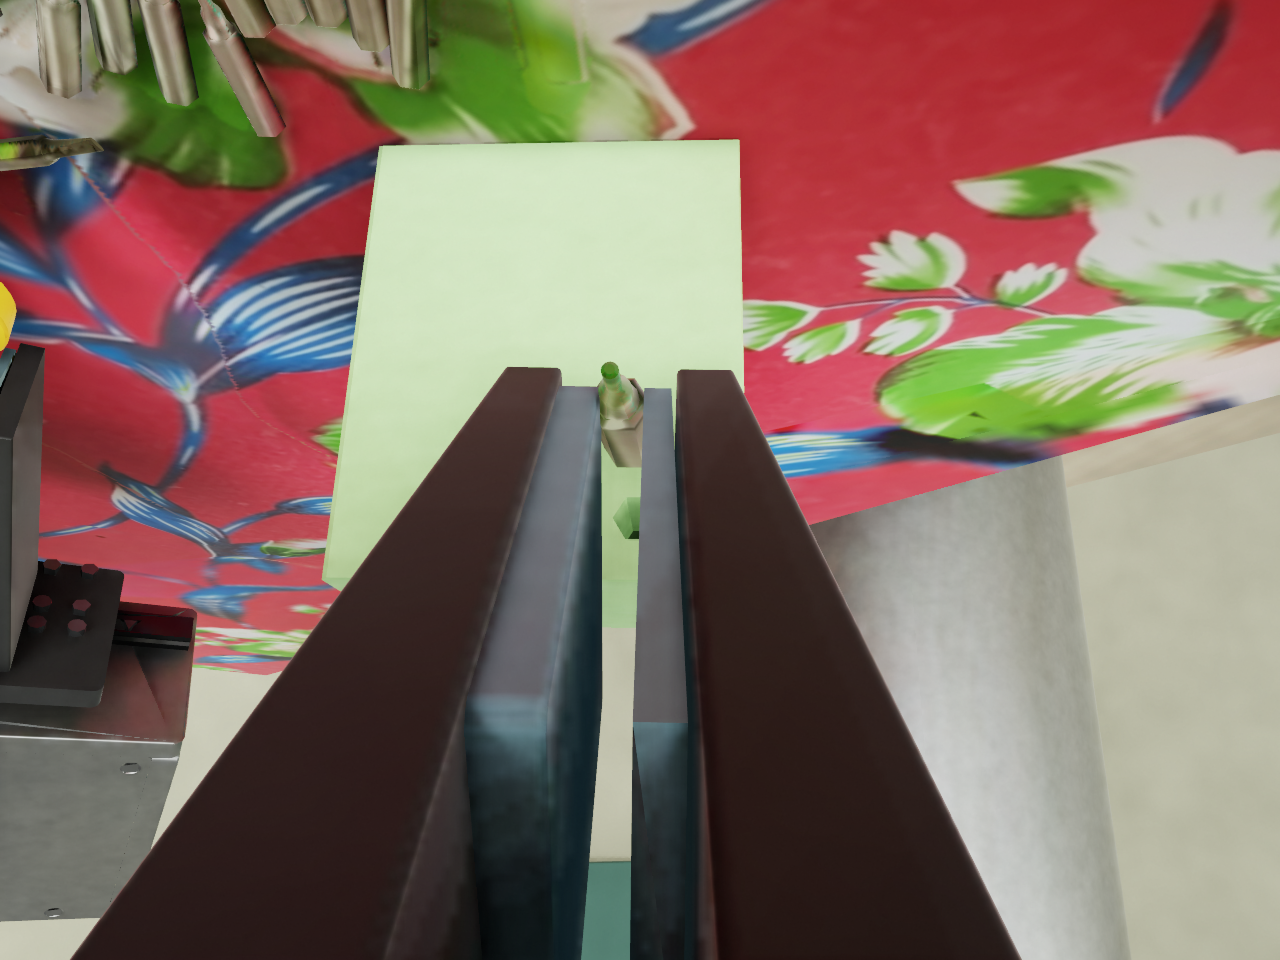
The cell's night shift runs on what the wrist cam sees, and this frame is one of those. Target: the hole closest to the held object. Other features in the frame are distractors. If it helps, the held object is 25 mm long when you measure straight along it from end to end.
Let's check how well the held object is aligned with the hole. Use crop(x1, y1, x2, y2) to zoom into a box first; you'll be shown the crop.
crop(350, 120, 900, 670)
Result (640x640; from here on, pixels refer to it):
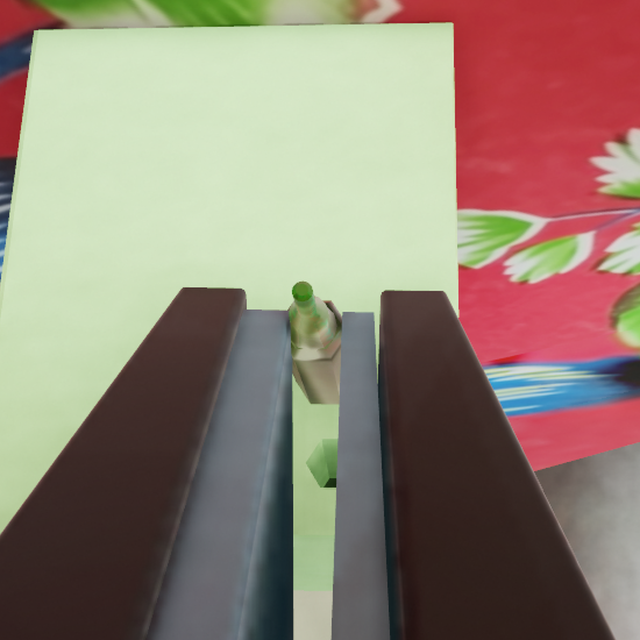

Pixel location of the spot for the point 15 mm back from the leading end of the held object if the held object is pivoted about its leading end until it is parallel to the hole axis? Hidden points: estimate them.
(312, 299)

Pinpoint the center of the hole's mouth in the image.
(336, 463)

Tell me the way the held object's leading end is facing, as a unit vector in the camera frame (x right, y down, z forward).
[0.04, 0.17, 0.98]

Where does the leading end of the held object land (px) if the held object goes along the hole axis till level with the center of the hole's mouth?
(343, 487)

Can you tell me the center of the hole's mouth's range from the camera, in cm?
11.4 cm

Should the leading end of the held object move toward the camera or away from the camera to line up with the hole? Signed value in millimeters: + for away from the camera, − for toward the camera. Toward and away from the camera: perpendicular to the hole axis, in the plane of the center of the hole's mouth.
2.7

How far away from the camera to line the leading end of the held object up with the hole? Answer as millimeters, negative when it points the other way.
2.7

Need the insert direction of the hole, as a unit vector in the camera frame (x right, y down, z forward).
[0.05, 0.33, 0.94]

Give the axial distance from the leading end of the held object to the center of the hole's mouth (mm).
30.4

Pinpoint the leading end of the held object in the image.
(326, 382)

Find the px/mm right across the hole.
9.5

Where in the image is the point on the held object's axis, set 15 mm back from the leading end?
(313, 334)

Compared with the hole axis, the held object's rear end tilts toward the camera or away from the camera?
toward

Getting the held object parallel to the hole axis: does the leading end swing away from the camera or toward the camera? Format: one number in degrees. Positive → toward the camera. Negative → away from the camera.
9
